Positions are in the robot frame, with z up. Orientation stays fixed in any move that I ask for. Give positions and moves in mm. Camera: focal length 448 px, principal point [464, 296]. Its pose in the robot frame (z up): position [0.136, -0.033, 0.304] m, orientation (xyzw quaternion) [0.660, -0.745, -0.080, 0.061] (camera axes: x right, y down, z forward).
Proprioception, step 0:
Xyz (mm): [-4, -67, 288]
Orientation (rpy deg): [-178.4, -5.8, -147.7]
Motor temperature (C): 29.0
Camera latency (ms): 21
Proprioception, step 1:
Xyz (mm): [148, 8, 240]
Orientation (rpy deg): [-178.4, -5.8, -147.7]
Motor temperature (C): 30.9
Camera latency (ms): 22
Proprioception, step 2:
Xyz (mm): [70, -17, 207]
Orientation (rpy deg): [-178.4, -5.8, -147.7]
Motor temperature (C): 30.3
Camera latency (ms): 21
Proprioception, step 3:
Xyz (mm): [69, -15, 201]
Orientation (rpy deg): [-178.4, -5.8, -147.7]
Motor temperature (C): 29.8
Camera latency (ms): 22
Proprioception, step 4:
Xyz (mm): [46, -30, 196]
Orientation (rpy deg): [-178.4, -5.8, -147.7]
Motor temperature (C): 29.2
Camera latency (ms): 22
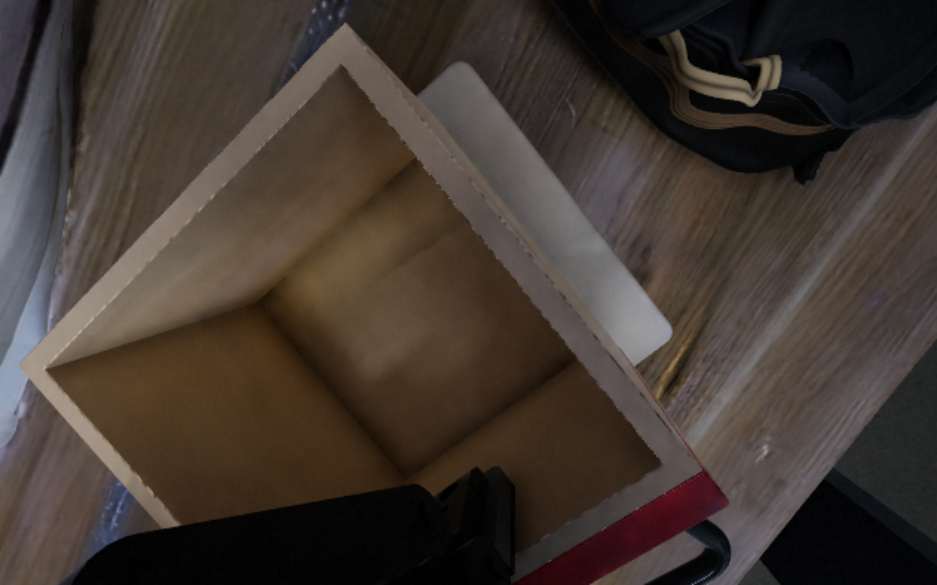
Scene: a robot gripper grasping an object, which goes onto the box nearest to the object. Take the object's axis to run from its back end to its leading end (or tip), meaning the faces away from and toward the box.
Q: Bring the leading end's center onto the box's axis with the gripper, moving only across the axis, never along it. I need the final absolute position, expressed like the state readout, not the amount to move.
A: [50, -35, 196]
